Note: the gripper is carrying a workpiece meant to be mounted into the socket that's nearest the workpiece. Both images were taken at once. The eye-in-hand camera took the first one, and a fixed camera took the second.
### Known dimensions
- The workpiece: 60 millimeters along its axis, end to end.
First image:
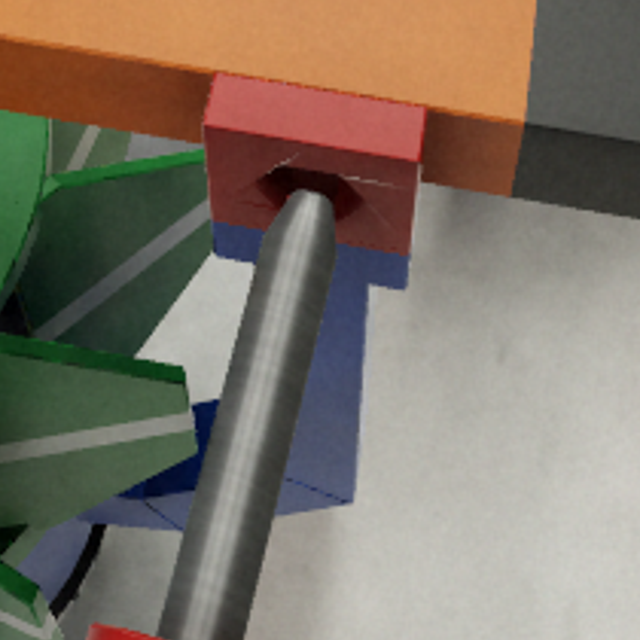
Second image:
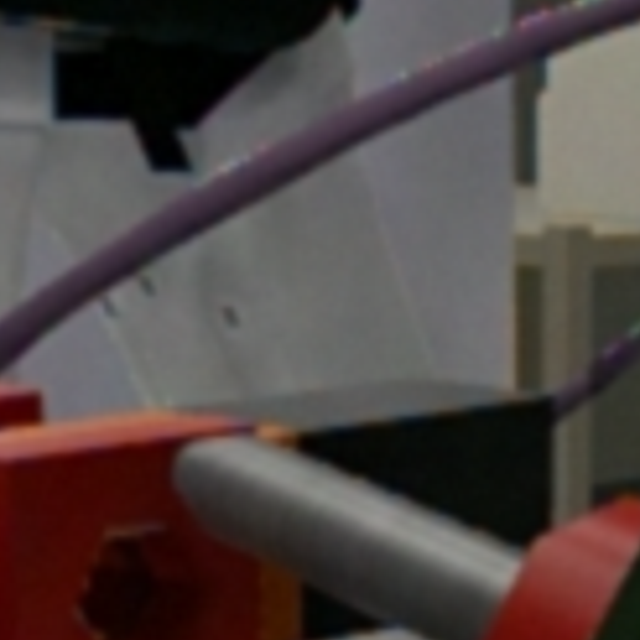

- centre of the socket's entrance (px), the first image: [309, 192]
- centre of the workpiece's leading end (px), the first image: [313, 196]
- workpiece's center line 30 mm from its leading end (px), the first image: [204, 621]
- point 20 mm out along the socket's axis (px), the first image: [262, 441]
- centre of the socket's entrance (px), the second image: [144, 597]
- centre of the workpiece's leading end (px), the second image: [195, 468]
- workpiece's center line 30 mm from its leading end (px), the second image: [560, 636]
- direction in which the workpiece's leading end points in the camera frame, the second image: [-0.67, -0.34, 0.66]
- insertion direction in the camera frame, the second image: [-0.74, -0.19, 0.65]
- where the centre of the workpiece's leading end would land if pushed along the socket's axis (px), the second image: [153, 460]
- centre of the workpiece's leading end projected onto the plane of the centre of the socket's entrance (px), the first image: [321, 153]
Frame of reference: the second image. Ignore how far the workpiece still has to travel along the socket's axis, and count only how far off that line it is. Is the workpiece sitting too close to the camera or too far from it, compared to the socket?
Too close
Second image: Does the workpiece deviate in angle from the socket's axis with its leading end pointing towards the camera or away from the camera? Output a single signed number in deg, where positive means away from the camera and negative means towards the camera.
2
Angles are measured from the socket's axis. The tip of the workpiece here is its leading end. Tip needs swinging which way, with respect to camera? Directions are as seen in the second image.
Toward the camera.
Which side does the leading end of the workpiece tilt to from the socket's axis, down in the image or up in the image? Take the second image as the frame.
up
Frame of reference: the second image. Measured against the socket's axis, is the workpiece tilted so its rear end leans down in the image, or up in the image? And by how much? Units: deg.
down, 9°
